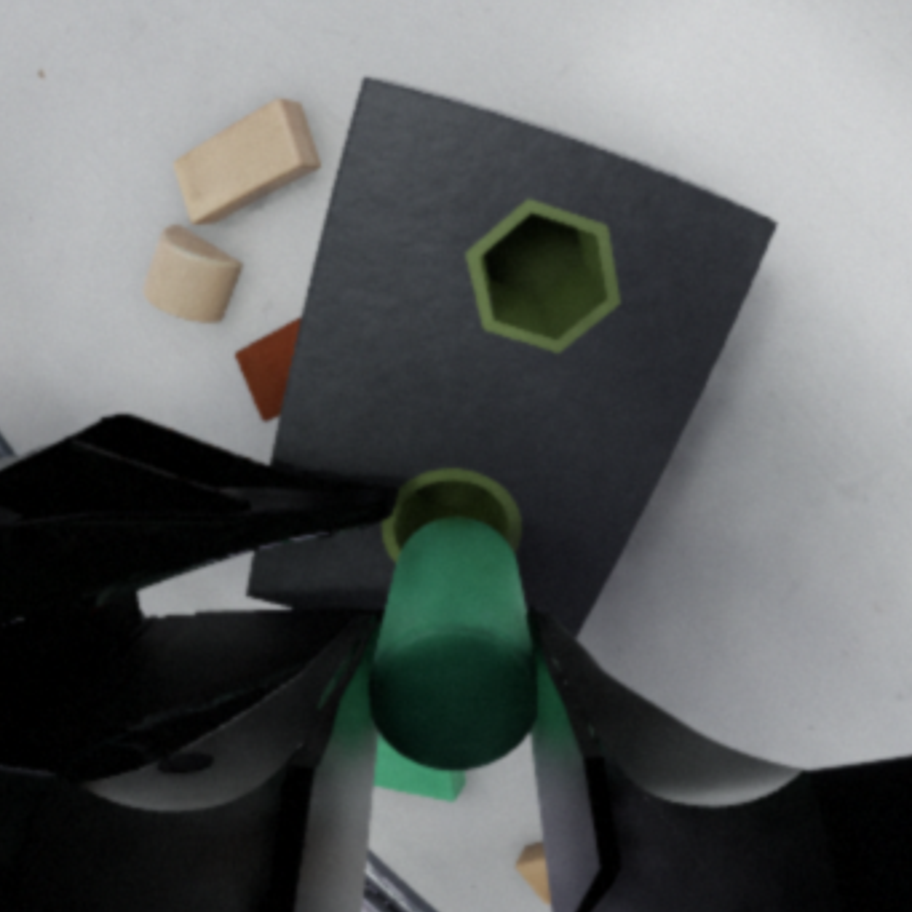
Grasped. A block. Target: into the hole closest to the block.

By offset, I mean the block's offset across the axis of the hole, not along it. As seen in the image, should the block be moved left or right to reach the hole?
Left
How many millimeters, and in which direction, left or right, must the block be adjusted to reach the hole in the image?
2 mm, left
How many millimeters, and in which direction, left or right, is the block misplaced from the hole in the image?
2 mm, right
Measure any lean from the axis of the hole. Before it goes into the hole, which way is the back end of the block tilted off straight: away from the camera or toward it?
The back end is tilted 16.4° toward the camera.
